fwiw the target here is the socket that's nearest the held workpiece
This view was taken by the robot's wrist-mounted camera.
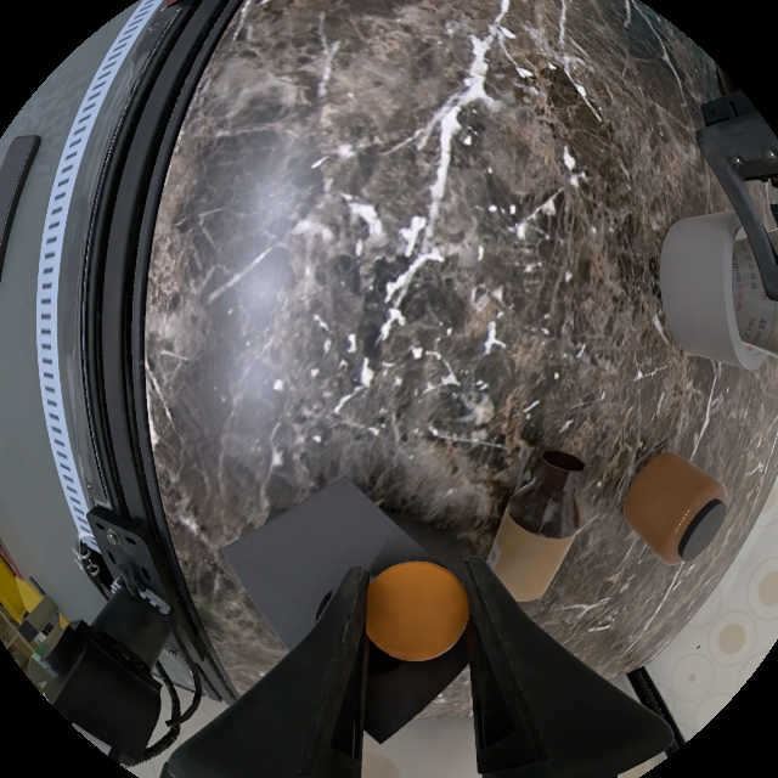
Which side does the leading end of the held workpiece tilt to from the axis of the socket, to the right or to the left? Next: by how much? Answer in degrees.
Right, 12°

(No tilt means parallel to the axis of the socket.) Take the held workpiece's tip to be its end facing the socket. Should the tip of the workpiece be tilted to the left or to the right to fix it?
The tip should be tilted to the left.

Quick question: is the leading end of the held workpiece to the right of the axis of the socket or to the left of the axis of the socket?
Right

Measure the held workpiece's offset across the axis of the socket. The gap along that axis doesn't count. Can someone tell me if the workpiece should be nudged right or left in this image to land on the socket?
It should be nudged left.

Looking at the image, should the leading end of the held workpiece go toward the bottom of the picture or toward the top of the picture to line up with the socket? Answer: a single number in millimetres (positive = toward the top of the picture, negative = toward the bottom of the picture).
-2

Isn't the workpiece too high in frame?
Yes

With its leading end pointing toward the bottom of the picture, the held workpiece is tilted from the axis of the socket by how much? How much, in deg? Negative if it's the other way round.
0
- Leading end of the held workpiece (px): (416, 616)
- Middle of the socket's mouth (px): (370, 624)
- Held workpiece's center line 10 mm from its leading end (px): (415, 610)
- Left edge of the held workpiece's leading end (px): (367, 617)
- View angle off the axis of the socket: 10°

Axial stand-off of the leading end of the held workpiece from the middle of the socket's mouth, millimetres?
Can't tell exactly from nearly end-on: roughly 0 to 7 mm. A look from the side would settle it.
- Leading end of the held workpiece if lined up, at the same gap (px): (370, 622)
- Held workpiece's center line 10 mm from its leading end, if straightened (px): (421, 609)
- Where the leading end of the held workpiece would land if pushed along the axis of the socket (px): (414, 618)
